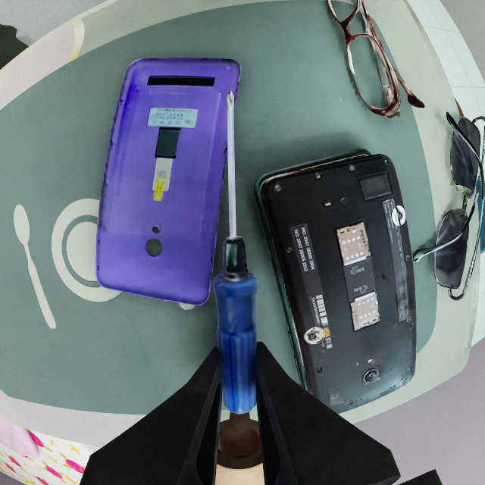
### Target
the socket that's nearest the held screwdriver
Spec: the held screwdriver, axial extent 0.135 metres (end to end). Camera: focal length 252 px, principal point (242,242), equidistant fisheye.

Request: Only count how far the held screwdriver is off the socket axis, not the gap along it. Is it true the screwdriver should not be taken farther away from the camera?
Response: Yes
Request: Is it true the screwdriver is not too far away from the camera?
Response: No
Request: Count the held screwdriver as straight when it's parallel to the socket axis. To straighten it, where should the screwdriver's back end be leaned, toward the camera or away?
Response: It should be leaned away from the camera.
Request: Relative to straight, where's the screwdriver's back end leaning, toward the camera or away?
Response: It's leaning toward the camera.
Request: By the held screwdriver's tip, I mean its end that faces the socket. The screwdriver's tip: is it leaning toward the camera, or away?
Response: away
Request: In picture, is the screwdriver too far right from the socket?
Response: Yes
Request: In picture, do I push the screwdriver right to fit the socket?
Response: No
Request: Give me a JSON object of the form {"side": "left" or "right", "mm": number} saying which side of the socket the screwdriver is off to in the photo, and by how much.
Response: {"side": "right", "mm": 1.3}
